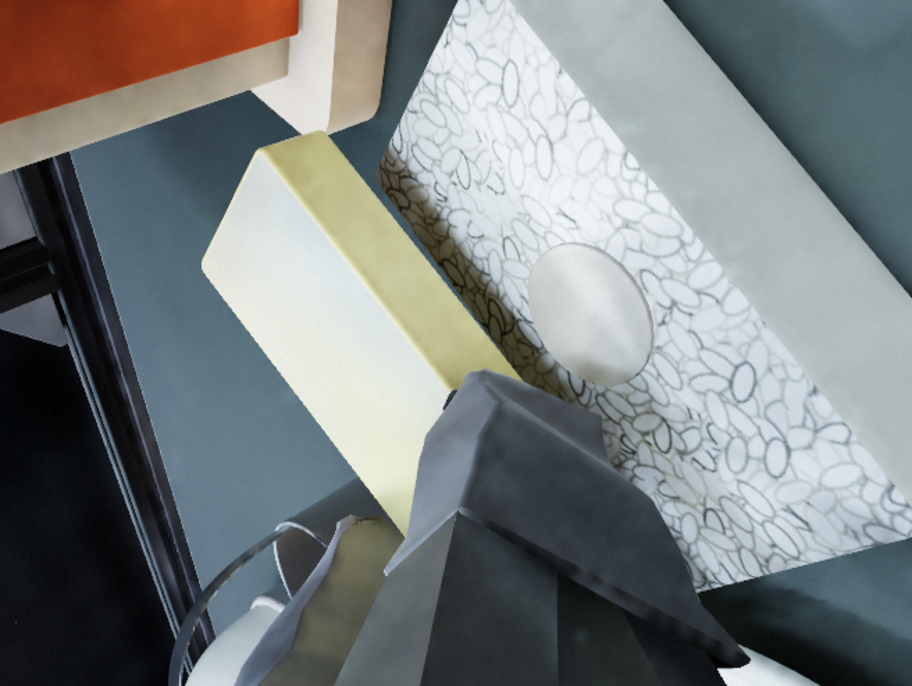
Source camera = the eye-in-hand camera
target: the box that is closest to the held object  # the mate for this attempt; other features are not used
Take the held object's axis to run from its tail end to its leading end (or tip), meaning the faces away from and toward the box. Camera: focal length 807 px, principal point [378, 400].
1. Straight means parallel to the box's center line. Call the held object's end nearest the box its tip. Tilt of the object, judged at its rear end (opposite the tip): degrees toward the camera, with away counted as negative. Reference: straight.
11°

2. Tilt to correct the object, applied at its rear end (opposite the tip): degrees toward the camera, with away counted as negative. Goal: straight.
-11°

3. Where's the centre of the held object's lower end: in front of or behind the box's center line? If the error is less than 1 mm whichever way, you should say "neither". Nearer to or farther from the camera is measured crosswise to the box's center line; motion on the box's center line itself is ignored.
Behind

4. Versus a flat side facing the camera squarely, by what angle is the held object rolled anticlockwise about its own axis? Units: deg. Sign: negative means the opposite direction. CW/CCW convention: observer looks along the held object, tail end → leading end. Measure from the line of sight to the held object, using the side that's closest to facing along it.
2

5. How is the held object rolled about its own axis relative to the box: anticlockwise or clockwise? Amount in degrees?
Clockwise, 1 degree

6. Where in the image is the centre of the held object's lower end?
[455, 406]

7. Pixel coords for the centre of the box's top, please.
[584, 317]

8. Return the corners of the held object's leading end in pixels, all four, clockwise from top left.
[321, 123], [713, 616], [574, 658], [254, 243]

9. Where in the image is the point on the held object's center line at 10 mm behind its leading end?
[408, 441]

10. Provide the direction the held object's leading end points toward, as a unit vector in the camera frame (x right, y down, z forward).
[0.65, -0.43, 0.62]

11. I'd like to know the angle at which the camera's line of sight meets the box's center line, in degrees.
47 degrees

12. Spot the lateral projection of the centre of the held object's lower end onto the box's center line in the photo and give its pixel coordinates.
[534, 348]

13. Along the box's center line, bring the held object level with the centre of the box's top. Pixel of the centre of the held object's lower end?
[499, 378]
